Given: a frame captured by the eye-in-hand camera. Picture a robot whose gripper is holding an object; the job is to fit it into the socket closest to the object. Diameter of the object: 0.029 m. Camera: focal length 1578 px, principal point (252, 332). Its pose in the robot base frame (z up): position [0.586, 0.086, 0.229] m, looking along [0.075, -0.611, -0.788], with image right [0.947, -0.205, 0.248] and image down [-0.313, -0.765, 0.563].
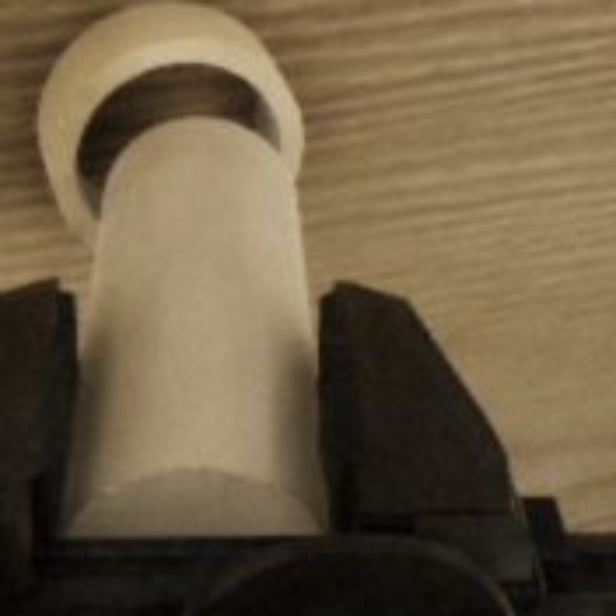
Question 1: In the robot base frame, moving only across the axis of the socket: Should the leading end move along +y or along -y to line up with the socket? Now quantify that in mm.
0 mm
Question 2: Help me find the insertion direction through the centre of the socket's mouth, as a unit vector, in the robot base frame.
[0.00, 0.00, -1.00]
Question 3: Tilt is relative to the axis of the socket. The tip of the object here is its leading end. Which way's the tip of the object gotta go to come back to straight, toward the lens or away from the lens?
Toward
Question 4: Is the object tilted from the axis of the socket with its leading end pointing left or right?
Right
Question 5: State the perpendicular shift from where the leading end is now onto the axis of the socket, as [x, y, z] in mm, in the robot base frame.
[0.1, -0.1, 0.0]
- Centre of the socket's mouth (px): (179, 159)
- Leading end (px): (200, 206)
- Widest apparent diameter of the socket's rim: 208 px
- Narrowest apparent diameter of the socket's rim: 178 px
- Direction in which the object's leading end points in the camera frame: [-0.02, -0.49, 0.87]
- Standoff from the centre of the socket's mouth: 15 mm
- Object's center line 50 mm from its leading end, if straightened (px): (289, 406)
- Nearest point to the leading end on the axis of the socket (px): (201, 207)
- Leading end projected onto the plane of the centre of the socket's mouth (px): (178, 158)
